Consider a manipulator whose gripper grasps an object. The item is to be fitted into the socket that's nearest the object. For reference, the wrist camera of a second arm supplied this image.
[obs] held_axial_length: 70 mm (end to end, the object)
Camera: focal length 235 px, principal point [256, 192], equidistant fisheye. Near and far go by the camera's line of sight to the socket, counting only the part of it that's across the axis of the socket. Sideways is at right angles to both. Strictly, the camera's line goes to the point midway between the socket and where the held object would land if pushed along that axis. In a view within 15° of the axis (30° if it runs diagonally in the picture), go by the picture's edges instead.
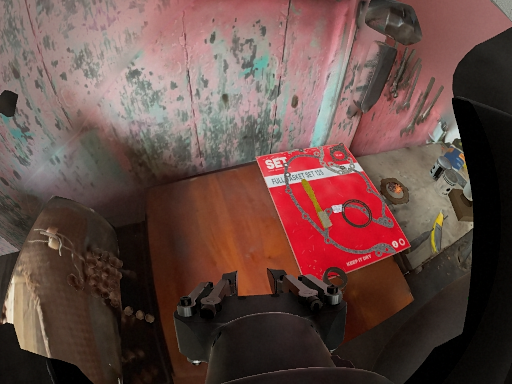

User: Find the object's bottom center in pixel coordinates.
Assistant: [469, 194]
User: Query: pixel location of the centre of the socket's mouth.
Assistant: [466, 199]
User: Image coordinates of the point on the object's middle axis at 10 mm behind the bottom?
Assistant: [471, 192]
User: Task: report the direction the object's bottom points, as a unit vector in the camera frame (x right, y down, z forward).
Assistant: [0.09, 0.70, 0.71]
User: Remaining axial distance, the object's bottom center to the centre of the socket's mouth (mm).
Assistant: Can't tell exactly at this size: about 14 to 101 mm. A closer look would help.
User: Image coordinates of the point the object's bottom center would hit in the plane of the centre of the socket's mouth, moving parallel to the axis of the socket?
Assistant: [465, 199]
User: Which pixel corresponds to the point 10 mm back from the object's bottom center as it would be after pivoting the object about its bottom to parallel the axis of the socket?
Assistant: [471, 192]
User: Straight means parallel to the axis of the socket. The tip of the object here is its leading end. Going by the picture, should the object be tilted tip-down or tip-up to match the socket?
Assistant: tip-up
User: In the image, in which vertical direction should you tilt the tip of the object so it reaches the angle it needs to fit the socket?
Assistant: Up
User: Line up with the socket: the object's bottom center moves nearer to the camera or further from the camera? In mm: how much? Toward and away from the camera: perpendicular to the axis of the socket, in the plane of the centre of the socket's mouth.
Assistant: Unclear from this view: probably between 2.0 mm nearer and 27.0 mm further. I'd look again from closer, or from another side.
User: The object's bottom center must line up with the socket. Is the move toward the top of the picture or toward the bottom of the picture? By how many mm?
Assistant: Hard to tell from this view: somewhere between 1.0 mm up and 14.0 mm down. I'd look again from closer, or from another side.
